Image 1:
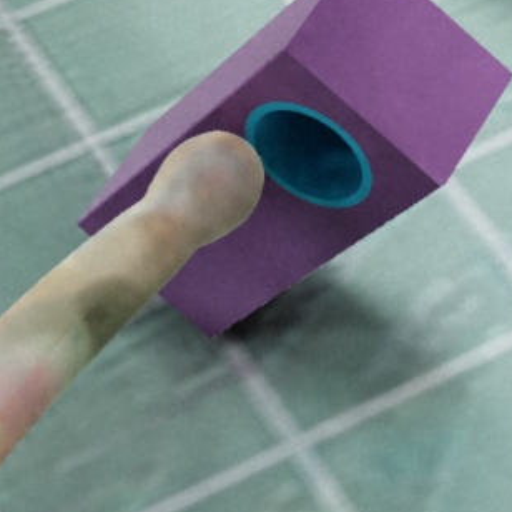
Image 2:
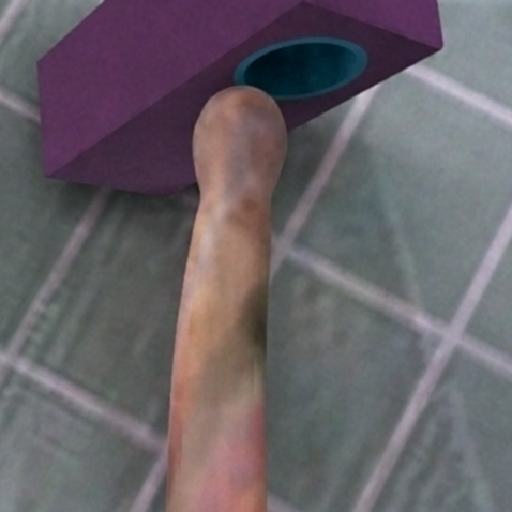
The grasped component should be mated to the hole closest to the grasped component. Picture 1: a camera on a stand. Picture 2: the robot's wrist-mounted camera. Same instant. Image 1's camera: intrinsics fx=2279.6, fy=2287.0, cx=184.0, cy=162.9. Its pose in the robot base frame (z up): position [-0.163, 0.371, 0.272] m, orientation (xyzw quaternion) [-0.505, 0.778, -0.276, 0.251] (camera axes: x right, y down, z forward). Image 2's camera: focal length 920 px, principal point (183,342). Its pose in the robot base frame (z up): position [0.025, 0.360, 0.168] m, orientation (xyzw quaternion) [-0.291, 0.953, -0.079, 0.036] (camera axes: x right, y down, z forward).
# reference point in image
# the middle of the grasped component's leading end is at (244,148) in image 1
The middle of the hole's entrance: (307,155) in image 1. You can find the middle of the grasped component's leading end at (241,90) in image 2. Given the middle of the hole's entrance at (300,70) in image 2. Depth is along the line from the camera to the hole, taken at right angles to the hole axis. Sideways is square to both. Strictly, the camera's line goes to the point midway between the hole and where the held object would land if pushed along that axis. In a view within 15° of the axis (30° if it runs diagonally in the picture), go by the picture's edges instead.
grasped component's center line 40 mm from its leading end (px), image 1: (73,331)
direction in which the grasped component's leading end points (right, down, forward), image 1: [0.59, -0.61, 0.52]
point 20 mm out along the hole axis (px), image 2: (314,195)
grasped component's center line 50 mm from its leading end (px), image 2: (235,417)
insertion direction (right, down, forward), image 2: [-0.09, -0.98, 0.17]
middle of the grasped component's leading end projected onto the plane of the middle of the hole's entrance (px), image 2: (240,77)
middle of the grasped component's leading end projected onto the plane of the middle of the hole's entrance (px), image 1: (251,138)
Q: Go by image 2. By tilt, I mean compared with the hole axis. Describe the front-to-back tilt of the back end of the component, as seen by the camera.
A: Leaning toward the camera
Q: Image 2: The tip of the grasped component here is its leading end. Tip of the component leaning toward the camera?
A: No
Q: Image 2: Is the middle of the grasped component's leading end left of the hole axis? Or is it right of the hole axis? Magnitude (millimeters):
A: left, 9.1 mm
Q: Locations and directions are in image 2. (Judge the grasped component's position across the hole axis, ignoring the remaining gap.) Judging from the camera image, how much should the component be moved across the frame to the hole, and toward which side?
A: 9.1 mm toward the right
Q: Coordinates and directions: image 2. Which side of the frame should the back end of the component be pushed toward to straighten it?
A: Right
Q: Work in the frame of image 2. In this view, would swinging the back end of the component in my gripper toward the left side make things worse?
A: Yes
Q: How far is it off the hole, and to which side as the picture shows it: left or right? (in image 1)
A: 7.9 mm to the left
